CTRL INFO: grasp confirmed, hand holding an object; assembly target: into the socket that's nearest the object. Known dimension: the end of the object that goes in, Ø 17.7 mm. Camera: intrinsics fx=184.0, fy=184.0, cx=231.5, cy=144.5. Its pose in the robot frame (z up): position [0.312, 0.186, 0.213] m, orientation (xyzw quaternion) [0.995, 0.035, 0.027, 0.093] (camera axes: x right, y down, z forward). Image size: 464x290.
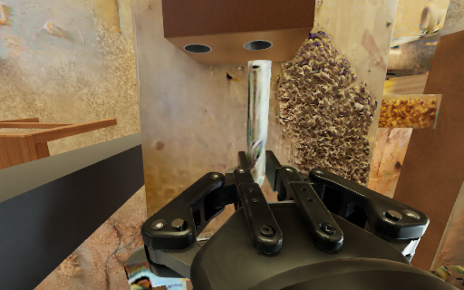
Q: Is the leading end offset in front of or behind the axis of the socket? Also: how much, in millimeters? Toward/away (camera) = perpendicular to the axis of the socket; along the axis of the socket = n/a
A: Hard to tell from this view: somewhere between 1.0 mm in front and 9.0 mm behind. I'd look again from closer, or from another side.
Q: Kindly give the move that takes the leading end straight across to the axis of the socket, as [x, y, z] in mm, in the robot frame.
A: [-1.8, -0.1, 0.4]
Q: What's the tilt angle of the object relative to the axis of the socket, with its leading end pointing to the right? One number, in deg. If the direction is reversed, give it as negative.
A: +1
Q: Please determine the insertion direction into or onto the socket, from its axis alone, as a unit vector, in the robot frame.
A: [-0.08, 1.00, 0.00]
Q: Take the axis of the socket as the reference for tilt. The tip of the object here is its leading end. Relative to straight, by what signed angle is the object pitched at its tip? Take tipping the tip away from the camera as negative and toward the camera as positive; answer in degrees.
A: +6°
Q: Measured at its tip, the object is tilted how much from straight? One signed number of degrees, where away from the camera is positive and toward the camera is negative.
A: -6°
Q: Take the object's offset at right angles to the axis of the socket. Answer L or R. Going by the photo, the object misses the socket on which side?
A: R
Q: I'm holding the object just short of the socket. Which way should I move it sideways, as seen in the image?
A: Left.
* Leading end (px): (259, 61)
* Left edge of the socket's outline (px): (244, 46)
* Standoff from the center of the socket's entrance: 11.3 mm
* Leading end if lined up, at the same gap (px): (257, 61)
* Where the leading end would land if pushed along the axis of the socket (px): (260, 45)
